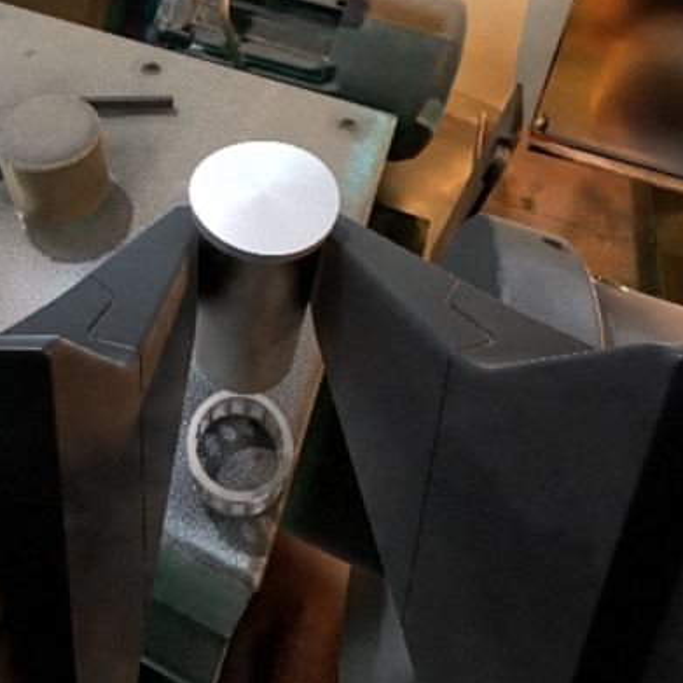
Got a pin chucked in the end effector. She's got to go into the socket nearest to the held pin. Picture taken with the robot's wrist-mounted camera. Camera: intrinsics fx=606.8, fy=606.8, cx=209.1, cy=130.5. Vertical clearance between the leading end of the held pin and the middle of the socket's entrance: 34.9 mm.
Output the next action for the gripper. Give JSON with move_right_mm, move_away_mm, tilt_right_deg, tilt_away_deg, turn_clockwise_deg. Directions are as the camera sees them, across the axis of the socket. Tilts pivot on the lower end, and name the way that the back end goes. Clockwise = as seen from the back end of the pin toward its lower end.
{"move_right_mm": 1.9, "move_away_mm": -6.9, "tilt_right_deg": 0, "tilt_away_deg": -3, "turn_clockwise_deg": 0}

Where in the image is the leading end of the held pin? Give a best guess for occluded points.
(244, 345)

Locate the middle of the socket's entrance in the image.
(239, 441)

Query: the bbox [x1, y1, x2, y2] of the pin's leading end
[193, 301, 294, 396]

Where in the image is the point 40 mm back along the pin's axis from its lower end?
(260, 215)

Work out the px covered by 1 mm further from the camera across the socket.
4.7

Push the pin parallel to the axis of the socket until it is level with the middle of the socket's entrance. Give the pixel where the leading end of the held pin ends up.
(235, 409)

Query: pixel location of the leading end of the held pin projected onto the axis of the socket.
(249, 382)

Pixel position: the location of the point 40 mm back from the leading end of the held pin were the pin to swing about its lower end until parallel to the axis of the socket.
(259, 228)
